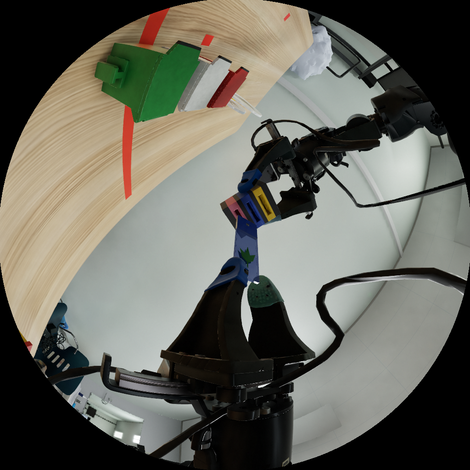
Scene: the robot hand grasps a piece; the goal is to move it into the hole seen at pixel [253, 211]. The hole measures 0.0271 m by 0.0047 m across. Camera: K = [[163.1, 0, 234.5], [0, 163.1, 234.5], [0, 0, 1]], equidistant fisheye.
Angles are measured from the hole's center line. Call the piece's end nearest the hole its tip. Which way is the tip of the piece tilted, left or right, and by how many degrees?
Right, 14 degrees

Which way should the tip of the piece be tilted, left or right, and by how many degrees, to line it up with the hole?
Left, 14 degrees

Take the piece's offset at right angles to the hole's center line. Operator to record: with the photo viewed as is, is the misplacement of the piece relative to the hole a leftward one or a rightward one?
Leftward

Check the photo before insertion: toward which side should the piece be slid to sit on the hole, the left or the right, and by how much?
The right, 9.0 mm

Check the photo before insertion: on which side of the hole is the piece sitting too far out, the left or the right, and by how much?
The left, 9.0 mm

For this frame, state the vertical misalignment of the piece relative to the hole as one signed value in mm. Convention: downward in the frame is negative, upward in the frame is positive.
-8.5 mm

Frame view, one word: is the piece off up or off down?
down

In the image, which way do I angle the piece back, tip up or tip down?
Tip down

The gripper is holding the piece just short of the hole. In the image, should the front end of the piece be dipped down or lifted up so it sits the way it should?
down

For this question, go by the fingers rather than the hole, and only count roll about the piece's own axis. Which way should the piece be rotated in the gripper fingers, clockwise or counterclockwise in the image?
Clockwise

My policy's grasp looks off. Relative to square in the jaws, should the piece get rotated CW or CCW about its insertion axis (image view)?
CW

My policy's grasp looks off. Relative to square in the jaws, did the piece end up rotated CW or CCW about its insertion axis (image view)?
CCW

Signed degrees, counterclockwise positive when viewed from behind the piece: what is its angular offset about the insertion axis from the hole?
+28

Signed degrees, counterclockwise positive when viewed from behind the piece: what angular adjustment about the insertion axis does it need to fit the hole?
-28
